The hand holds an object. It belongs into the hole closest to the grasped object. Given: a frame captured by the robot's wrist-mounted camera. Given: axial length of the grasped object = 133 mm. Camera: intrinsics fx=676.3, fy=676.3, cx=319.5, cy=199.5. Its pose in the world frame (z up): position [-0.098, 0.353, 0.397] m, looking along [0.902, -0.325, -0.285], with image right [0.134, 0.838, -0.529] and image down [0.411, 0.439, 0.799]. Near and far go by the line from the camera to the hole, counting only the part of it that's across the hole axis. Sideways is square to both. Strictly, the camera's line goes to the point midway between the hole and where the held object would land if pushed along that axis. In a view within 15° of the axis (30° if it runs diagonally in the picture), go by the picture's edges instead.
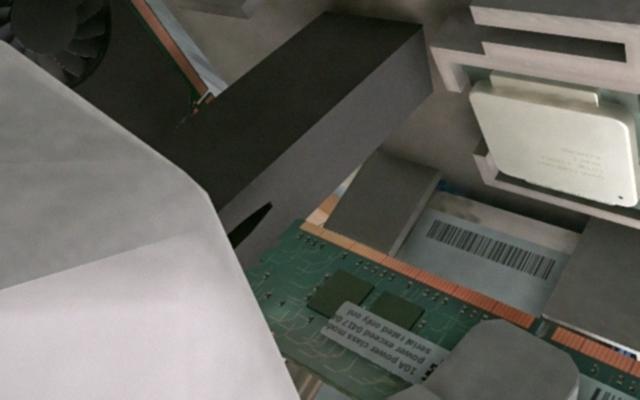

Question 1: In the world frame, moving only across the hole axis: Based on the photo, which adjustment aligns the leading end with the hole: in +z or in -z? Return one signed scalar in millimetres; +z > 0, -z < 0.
-0.4
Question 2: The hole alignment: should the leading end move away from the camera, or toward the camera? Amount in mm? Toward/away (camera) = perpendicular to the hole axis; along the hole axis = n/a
0.0 mm
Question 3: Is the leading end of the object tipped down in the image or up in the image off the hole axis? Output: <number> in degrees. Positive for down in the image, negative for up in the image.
-1
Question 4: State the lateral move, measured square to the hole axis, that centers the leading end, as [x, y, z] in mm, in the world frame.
[-0.1, 0.0, -0.4]
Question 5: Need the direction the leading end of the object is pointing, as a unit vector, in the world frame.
[0.29, -0.96, 0.00]
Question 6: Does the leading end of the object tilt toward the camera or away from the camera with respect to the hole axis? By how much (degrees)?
toward, 3°
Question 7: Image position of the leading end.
(255, 262)
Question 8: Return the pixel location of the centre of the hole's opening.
(226, 246)
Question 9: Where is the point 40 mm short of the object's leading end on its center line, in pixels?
(404, 338)
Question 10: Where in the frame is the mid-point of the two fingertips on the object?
(540, 386)
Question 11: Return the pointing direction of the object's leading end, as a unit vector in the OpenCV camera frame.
[-0.76, -0.30, 0.57]
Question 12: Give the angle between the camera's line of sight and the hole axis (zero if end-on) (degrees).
47°
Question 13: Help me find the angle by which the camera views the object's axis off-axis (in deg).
52°
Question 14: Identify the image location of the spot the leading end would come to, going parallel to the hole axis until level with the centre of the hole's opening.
(225, 248)
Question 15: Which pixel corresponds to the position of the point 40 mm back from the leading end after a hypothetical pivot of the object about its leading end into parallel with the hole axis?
(401, 333)
